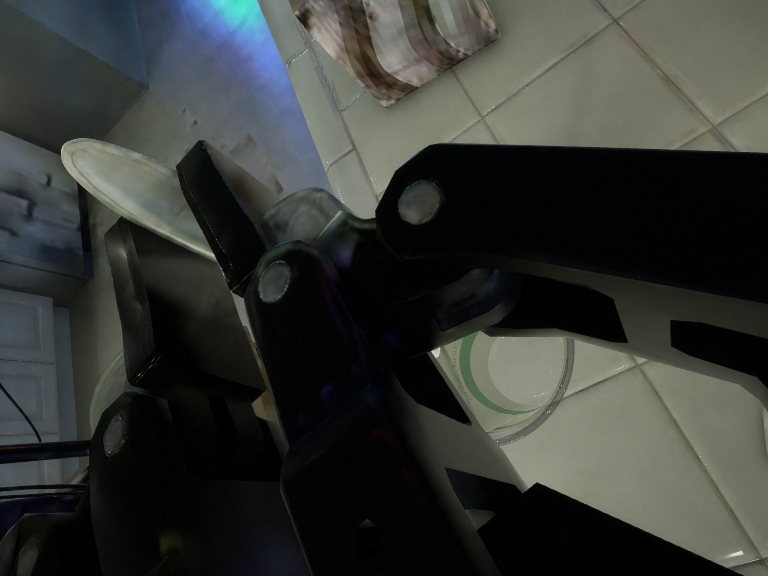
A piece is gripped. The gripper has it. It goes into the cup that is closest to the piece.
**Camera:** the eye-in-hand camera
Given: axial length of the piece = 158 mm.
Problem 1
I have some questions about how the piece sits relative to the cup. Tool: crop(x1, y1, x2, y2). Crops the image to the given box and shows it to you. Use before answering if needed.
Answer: crop(270, 110, 700, 540)
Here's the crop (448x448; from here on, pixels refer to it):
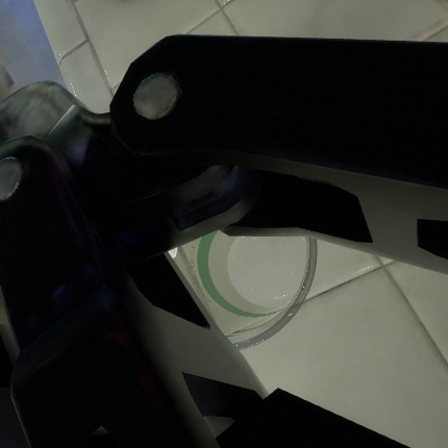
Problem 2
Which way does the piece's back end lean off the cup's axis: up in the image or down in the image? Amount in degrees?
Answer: Hard to tell from this view: somewhere between 27° up and 3° down. I'd look again from closer, or from another side.
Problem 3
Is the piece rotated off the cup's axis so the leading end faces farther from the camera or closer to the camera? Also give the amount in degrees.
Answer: Can't tell exactly from this view: probably between 5° closer and 24° farther. A closer look or another angle would help.
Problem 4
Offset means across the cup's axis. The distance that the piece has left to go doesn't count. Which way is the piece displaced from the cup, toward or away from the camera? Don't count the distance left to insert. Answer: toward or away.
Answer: away
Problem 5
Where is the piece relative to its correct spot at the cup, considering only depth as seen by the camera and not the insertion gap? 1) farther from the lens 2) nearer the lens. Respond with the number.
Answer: 1
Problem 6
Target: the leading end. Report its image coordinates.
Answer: (172, 258)
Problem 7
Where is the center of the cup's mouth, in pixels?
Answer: (209, 246)
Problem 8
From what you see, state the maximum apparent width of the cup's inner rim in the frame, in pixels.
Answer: 191
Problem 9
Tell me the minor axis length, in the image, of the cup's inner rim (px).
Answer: 181
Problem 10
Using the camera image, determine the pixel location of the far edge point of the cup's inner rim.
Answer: (130, 227)
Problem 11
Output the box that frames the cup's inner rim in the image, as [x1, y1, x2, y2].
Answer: [127, 155, 309, 345]
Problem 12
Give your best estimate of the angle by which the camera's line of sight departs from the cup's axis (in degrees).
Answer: 22
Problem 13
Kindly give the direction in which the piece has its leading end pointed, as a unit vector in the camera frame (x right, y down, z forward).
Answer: [0.44, 0.33, 0.84]
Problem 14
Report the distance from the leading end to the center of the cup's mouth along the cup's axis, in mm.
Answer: 35
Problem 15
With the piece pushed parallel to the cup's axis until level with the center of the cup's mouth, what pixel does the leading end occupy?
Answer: (203, 264)
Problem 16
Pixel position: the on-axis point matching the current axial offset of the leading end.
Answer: (179, 237)
